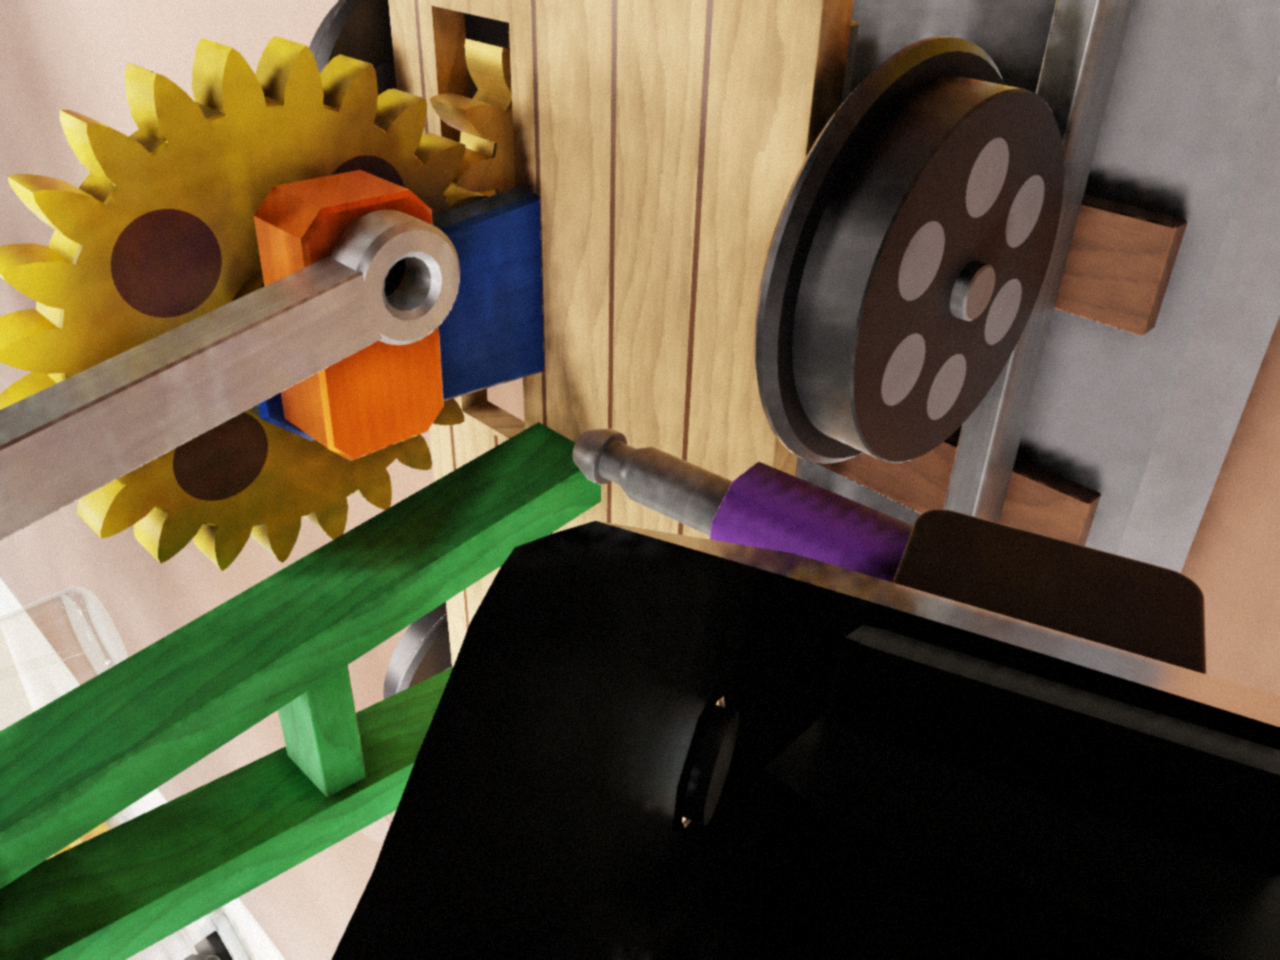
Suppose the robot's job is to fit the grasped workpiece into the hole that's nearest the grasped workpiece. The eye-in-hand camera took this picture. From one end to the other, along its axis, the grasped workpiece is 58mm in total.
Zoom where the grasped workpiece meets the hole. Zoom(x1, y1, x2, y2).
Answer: zoom(330, 130, 960, 760)
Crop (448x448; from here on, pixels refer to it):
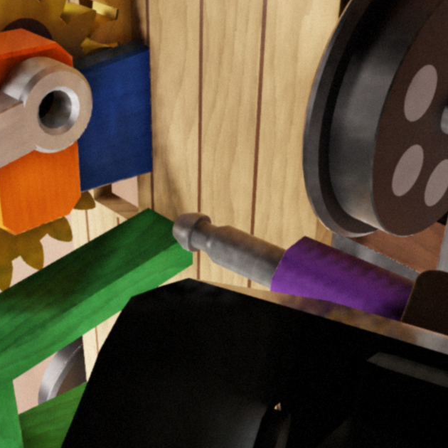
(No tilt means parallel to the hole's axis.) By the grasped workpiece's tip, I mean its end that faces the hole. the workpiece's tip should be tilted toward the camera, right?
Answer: no
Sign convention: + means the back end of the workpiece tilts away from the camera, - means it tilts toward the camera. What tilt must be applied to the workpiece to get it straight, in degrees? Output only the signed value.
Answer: -7.1
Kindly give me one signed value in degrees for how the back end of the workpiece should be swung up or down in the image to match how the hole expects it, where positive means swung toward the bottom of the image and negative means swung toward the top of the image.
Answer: +3.3°
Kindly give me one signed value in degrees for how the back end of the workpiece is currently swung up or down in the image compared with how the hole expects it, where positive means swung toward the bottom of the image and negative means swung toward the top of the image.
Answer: -3.3°
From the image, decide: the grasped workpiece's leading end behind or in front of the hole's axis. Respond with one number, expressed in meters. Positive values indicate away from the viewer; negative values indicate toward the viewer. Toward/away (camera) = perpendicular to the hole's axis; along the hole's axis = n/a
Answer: 0.007
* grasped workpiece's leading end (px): [180, 225]
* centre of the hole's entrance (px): [58, 111]
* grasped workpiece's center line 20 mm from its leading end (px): [292, 275]
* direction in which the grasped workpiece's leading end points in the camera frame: [-0.80, -0.36, 0.47]
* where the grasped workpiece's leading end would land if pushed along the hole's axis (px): [69, 165]
